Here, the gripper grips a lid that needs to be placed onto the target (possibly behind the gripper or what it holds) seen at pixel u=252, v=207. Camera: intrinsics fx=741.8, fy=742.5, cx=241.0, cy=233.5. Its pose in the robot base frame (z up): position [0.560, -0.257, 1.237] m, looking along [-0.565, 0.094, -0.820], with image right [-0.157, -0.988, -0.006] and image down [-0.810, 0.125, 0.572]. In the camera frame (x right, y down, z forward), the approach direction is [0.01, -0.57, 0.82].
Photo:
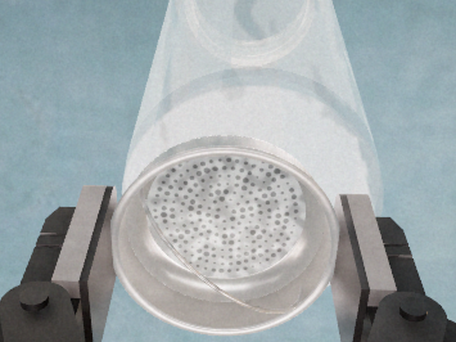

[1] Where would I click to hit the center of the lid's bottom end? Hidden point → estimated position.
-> [225, 213]
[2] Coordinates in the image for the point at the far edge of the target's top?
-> [249, 308]
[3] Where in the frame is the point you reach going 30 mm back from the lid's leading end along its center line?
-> [224, 292]
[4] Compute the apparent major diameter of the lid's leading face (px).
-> 177 px
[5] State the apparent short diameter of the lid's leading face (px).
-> 148 px
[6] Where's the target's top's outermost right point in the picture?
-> [383, 209]
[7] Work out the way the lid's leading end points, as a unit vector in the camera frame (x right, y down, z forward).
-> [-0.01, -0.57, 0.82]
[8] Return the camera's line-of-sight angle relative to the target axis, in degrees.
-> 33°
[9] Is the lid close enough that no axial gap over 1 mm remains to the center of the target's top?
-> No
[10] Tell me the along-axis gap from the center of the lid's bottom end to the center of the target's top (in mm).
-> 9.6 mm
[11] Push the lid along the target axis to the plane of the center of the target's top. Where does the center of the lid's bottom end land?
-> [226, 192]
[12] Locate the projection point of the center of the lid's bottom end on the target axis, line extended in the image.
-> [252, 229]
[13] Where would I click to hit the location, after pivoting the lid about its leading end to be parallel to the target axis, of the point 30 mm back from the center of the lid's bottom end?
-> [222, 293]
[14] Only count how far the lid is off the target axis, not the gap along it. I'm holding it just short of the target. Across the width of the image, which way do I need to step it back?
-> To the right.
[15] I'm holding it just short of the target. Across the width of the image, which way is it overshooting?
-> To the left.
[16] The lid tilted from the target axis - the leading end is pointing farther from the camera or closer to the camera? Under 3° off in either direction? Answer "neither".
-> neither
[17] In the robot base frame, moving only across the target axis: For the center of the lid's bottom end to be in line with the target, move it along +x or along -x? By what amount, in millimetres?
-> -x, 5.5 mm
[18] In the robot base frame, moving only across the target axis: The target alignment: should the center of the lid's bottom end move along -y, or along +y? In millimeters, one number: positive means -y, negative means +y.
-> 5.7
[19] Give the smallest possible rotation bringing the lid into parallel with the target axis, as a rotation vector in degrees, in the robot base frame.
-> [-1, 0, 0]
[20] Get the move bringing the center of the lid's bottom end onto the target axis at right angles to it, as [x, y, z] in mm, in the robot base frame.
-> [-5.5, -5.7, 0.0]
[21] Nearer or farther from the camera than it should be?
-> nearer
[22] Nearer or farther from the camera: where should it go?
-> farther
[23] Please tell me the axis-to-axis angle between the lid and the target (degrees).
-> 1°
